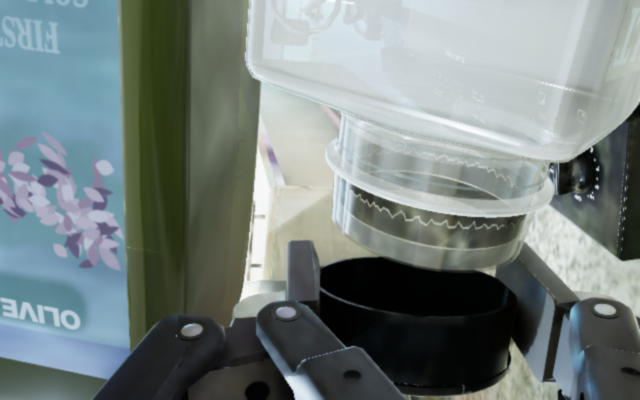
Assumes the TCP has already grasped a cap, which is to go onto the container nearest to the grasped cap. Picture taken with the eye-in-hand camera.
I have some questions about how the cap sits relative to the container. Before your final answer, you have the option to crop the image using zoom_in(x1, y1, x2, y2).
zoom_in(250, 20, 630, 400)
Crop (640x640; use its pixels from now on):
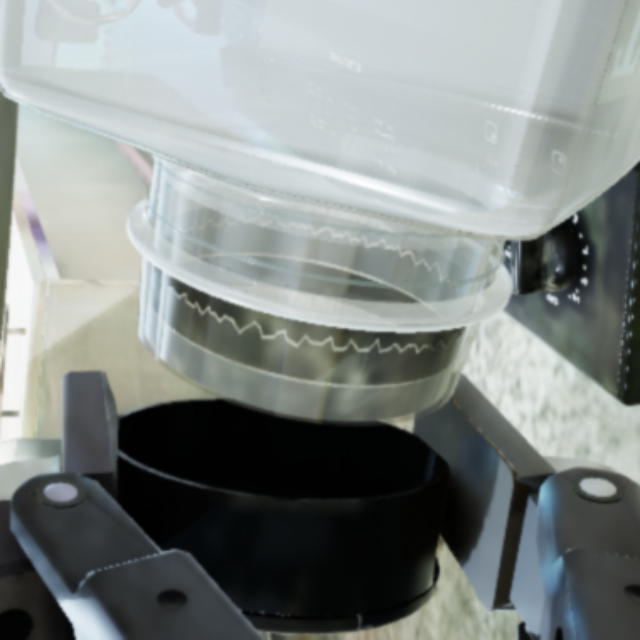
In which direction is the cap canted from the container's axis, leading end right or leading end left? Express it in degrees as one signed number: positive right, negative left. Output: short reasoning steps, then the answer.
Leading end at (271, 441)
10 mm back along its center line: (266, 501)
If it were straight, that would be at (261, 494)
The difference has a component of 6.5 px right
At about 6.26 px/mm, that's 6.5 / 6.26 = 1.0 mm
Its tail end leans asin(1.0 / 10) = 6° that way, so its leading end points left
Answer: -6
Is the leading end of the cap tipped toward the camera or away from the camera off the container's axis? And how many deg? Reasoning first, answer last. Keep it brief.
Leading end at (271, 441)
10 mm back along its center line: (266, 501)
If it were straight, that would be at (261, 494)
The difference has a component of 7.1 px toward the camera
At about 3.31 px/mm, that's 7.1 / 3.31 = 2.1 mm
Its tail end leans asin(2.1 / 10) = 12° that way, so its leading end points away from the camera
Answer: away, 12°
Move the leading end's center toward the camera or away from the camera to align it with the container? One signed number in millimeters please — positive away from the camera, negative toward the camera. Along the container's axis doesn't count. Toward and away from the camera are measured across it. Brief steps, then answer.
Leading end at (271, 441), container at (293, 346)
Gap along the axis ≈ 16.7 mm
Pushed straight on, it lands at (289, 347)
Its miss has a component of 1.6 px toward the camera
Scale that way ≈ 2.59 px/mm
Offset = 1.6 / 2.59 = 0.6 mm
Answer: +0.6
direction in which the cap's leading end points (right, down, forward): [0.05, -0.99, -0.16]
